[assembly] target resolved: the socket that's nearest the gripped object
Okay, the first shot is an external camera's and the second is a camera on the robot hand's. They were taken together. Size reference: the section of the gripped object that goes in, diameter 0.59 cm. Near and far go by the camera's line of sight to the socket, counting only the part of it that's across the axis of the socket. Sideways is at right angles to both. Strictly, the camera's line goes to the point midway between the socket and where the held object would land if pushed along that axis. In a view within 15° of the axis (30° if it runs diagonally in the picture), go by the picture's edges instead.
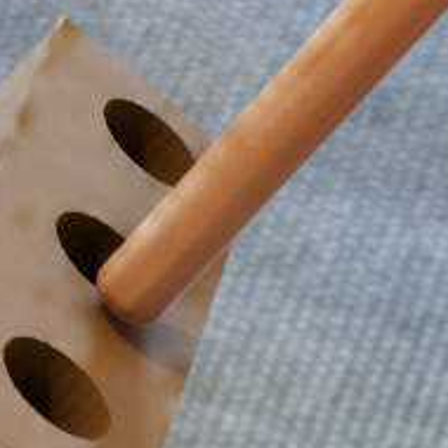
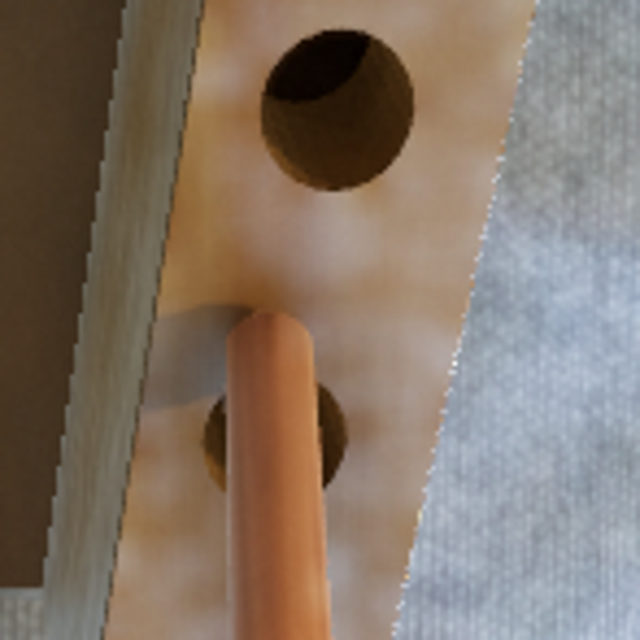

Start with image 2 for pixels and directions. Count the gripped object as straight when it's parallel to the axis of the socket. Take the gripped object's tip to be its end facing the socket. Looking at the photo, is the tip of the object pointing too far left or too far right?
It's pointing too far right.
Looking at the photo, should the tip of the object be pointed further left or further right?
It should be pointed further left.
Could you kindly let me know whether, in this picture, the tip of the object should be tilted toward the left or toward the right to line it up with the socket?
The tip should be tilted toward the left.
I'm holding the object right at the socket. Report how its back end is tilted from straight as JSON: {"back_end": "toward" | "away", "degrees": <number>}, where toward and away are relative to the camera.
{"back_end": "away", "degrees": 13}
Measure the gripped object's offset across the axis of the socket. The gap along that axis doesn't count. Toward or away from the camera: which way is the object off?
Toward the camera
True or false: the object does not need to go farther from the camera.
False
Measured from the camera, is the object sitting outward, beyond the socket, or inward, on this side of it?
Inward
